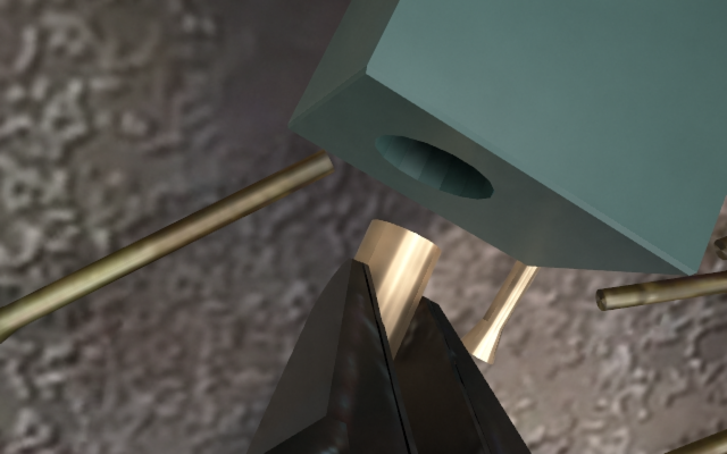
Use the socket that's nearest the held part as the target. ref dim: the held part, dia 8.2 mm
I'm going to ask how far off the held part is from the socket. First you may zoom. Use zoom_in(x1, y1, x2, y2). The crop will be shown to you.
zoom_in(300, 60, 540, 300)
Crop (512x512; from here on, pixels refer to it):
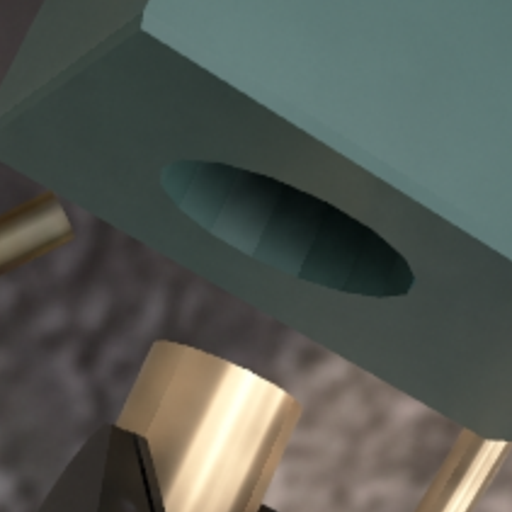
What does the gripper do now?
Shift the held part 2 mm toward the camera. Then slide it straight in.
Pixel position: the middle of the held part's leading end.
(227, 377)
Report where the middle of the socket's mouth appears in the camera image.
(285, 231)
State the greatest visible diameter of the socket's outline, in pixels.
277 px
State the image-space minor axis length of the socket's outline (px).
81 px
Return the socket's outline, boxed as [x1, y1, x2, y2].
[161, 159, 416, 297]
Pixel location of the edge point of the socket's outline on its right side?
(412, 290)
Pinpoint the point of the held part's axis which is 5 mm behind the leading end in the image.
(187, 466)
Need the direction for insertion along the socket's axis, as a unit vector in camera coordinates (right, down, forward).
[0.43, -0.89, 0.17]
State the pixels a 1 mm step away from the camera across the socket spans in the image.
5.9
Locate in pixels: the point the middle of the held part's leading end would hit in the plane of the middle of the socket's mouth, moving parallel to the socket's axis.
(287, 248)
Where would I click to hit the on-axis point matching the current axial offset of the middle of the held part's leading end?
(223, 364)
